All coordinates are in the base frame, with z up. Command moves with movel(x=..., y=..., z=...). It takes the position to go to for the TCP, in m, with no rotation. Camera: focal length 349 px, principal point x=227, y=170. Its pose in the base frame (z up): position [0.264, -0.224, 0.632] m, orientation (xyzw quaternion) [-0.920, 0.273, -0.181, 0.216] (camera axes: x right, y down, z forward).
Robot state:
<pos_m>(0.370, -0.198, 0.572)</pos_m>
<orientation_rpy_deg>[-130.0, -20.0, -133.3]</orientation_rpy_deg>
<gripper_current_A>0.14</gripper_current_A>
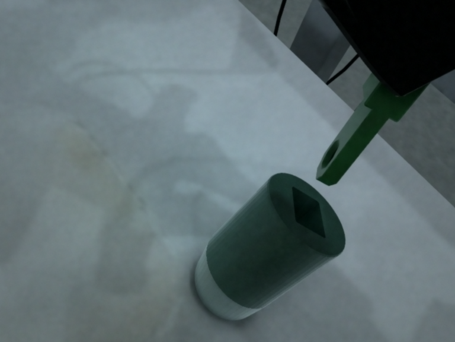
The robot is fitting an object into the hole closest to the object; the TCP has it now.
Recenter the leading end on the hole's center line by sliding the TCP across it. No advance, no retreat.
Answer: movel(x=0.370, y=-0.204, z=0.572)
